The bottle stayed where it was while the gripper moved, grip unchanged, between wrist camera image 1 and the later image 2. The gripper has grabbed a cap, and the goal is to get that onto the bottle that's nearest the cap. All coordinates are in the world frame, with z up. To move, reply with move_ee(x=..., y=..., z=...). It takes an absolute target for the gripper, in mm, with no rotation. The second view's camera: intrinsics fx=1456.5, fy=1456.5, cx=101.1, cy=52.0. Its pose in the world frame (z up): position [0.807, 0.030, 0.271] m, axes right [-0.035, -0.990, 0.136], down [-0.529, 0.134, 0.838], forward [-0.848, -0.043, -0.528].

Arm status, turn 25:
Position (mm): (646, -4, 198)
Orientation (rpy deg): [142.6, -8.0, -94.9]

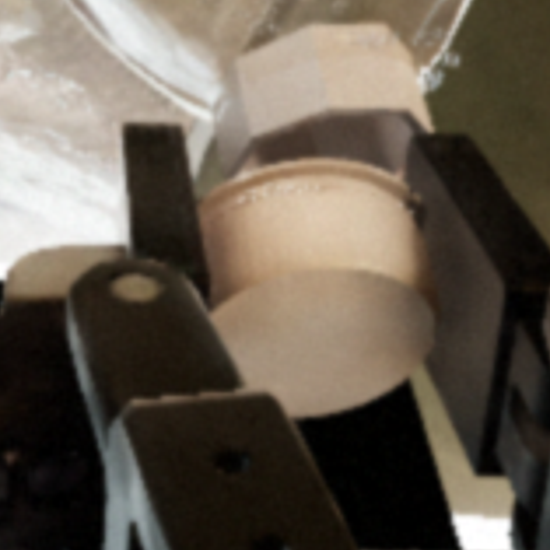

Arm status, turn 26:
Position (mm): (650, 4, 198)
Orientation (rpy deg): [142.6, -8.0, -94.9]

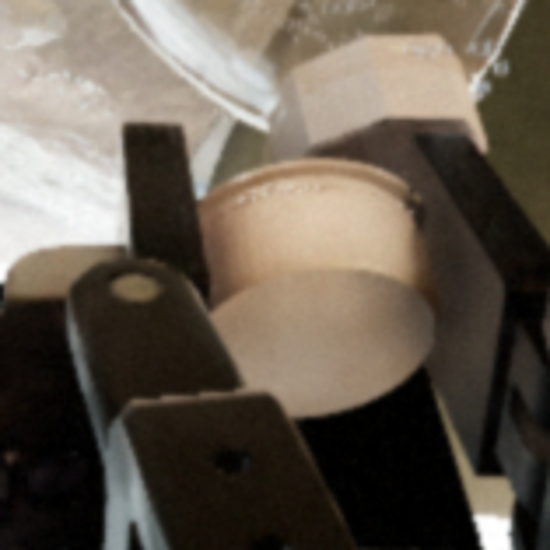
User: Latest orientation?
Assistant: [142.6, -8.0, -94.9]

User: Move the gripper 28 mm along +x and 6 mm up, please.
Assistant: move_ee(x=678, y=4, z=204)
